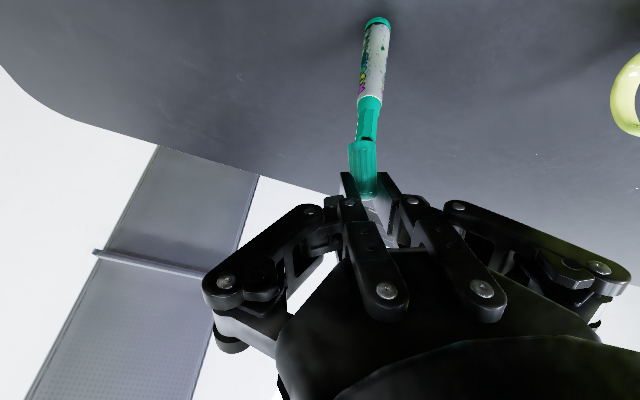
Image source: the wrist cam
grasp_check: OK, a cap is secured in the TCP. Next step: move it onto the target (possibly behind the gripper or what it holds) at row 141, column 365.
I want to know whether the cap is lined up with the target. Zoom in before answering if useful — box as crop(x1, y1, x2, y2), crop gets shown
crop(320, 110, 420, 210)
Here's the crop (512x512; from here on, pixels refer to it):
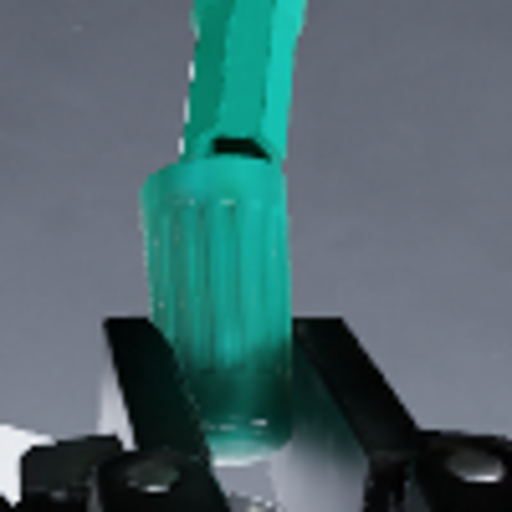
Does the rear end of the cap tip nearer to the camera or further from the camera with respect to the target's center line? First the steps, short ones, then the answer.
If it were straight, the cap would be seen about 52° from end-on
It's seen about 65° from end-on
Its rear end leans 65 - 52 = 13° further from the camera, so its leading end points nearer to the camera
Final answer: further
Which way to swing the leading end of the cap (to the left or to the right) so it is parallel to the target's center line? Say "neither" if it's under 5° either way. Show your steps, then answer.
Leading end at (211, 186)
30 mm back along its center line: (227, 428)
If it were straight, that would be at (186, 404)
The difference has a component of 44.1 px to the right
At about 9.04 px/mm, that's 44.1 / 9.04 = 4.9 mm
Its rear end leans asin(4.9 / 30) = 9° that way, so its leading end points to the left
Final answer: right
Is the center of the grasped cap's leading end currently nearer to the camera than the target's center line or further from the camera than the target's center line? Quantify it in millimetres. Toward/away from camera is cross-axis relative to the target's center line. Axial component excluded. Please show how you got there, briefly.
Leading end at (211, 186), target at (231, 162)
Gap along the axis ≈ 5.2 mm
Pushed straight on, it lands at (215, 152)
Its miss has a component of 8.9 px nearer to the camera
Scale that way ≈ 5.36 px/mm
Offset = 8.9 / 5.36 = 1.7 mm
Final answer: 1.7 mm nearer
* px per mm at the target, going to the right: 8.3
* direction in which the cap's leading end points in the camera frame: [-0.02, -0.97, 0.25]
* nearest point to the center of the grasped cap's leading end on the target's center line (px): (227, 196)
